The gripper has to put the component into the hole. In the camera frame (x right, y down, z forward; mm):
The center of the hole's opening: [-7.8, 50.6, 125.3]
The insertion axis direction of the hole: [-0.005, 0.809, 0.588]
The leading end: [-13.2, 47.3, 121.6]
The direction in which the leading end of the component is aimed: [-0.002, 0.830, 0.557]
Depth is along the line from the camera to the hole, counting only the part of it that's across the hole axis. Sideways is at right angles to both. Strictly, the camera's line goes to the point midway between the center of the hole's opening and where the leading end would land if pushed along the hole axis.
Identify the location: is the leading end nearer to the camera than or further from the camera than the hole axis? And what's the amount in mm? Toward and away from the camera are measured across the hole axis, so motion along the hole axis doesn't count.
Nearer, 0.3 mm

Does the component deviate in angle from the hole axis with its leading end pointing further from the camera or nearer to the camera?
Nearer

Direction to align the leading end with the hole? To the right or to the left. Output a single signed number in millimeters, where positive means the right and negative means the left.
5.5
